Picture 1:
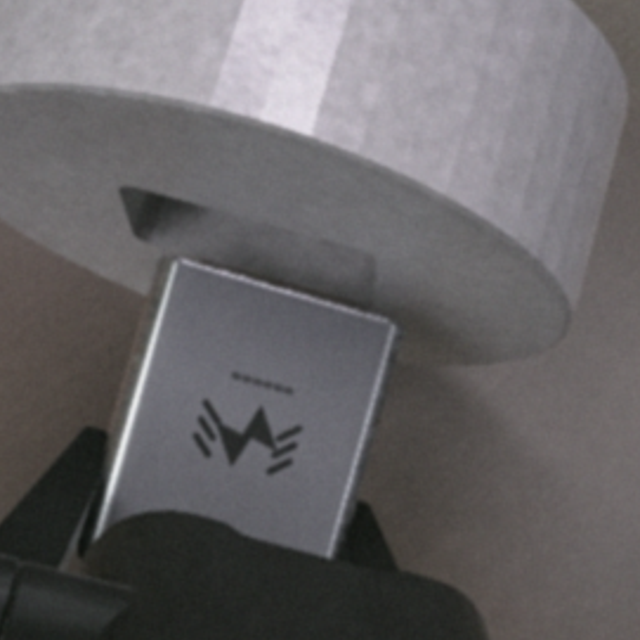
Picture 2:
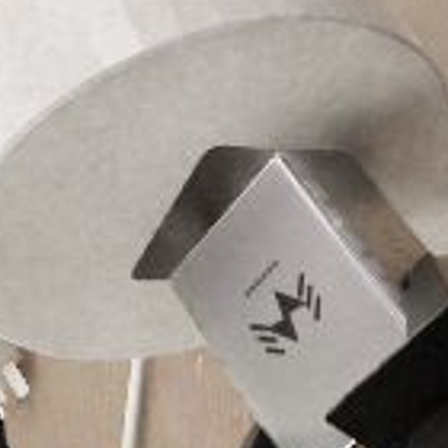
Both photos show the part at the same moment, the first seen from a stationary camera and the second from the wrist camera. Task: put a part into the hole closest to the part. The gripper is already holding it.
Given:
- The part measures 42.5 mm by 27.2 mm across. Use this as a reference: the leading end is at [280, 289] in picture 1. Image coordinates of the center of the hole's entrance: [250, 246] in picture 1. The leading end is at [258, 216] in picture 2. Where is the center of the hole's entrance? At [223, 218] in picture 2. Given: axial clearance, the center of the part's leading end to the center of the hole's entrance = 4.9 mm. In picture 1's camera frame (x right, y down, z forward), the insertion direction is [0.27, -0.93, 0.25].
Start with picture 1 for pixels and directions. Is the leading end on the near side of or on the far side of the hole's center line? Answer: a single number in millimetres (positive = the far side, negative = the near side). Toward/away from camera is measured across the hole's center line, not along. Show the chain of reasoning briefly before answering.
Picture 1: leading end at [280, 289], hole at [250, 246]
Picture 2: leading end at [258, 216], hole at [223, 218]
Let g be the gap along the axis, d the offset away from picture 1's camera, and s the offset to the right in picture 1
s ≈ 7.1 mm
In picture 1 it looks 5.5 mm out along the axis: 0.96 g + 0.3 d = 5.5
In picture 2 it looks 7.1 mm across the axis (right is positive): 0.67 d + 0.74 s = 7.1
Solving: g = 4.9 mm, d = 2.8 mm
Final answer: 2.8

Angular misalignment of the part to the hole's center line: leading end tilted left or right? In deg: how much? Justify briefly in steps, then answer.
Leading end at [280, 289]
30 mm back along its center line: [232, 458]
If it were straight, that would be at [229, 454]
The difference has a component of 3.7 px right
At about 5.91 px/mm, that's 3.7 / 5.91 = 0.6 mm
Its tail end leans asin(0.6 / 30) = 1° that way, so its leading end points left
Final answer: Left, 1 degree

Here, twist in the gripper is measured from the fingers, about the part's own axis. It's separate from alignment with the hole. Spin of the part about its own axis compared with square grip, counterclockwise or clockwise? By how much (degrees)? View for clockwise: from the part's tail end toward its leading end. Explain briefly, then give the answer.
Across its leading end, its midline runs from [160, 254] to [397, 324]
Square in the fingers, that would run from [160, 254] to [396, 324]
So it's rolled about 1° counterclockwise
Final answer: Counterclockwise, 1 degree

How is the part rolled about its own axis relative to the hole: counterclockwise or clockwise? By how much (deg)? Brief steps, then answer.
Across its leading end, its midline runs from [160, 254] to [397, 324]
Matched to the hole, that would run from [162, 256] to [399, 323]
So it's rolled about 12° clockwise
Final answer: Clockwise, 12 degrees

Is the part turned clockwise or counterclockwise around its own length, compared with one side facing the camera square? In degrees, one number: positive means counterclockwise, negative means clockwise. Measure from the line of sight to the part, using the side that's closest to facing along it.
-6

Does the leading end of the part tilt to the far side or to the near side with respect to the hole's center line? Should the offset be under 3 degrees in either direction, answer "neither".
Near side

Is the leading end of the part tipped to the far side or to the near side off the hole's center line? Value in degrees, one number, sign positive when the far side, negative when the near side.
-14

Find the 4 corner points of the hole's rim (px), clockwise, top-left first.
[116, 182], [377, 254], [372, 305], [134, 240]

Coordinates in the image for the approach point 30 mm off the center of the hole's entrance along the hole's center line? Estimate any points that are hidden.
[198, 411]

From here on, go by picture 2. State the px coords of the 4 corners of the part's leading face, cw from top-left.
[281, 144], [354, 149], [239, 274], [160, 283]

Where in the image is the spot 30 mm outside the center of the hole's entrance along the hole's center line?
[273, 332]

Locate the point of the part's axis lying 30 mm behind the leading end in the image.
[339, 327]

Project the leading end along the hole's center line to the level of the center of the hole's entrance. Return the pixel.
[250, 198]

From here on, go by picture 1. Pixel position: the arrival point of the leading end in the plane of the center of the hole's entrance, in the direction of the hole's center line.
[288, 263]
